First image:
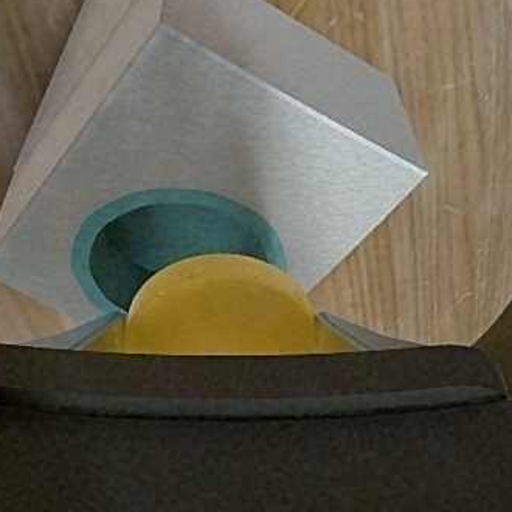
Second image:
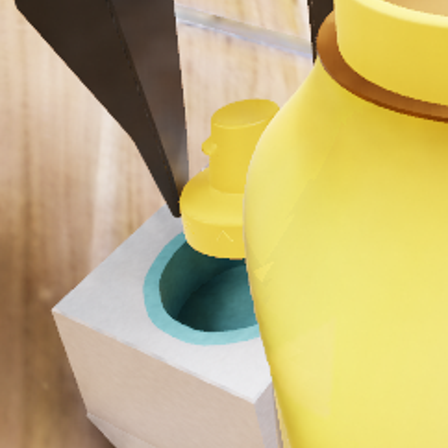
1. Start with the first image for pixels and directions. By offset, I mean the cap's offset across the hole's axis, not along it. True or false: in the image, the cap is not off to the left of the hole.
True

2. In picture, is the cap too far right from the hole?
Yes

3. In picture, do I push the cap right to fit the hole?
No

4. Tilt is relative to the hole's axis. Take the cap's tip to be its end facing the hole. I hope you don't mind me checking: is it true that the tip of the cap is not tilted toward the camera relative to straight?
Yes

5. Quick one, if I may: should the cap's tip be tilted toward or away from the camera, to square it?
Toward

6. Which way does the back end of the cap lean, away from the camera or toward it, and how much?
Toward the camera, 13 degrees.
